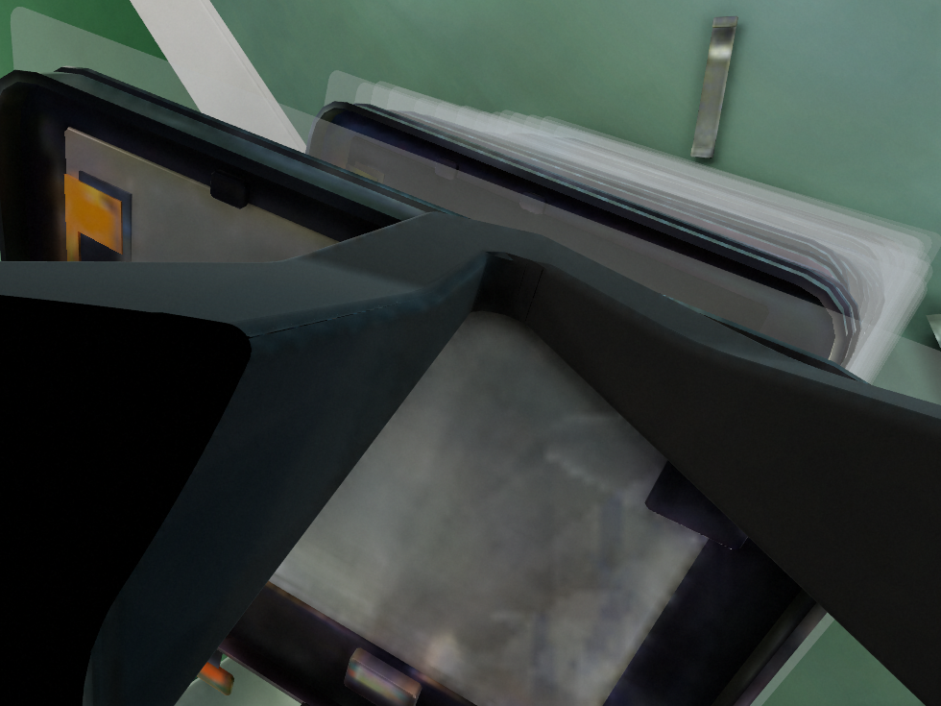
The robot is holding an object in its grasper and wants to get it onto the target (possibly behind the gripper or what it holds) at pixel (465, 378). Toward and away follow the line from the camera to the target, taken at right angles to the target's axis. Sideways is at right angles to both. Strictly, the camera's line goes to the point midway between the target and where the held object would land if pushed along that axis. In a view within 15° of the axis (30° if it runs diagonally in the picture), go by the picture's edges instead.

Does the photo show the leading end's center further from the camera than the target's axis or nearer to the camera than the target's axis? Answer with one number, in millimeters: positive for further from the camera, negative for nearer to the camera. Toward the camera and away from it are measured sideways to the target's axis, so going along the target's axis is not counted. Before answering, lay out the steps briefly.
Leading end at (341, 472), target at (465, 378)
Gap along the axis ≈ 45.6 mm
Pushed straight on, it lands at (495, 396)
Its miss has a component of 19.9 px nearer to the camera
Scale that way ≈ 3.77 px/mm
Offset = 19.9 / 3.77 = 5.3 mm
Answer: -5.3

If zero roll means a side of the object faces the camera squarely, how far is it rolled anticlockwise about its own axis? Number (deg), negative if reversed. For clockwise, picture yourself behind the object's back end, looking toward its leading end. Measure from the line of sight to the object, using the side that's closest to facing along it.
24

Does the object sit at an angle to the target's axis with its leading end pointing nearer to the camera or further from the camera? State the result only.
further
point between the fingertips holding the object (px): (396, 525)
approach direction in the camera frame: [0.58, -0.19, 0.79]
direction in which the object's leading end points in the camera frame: [0.39, -0.37, 0.84]
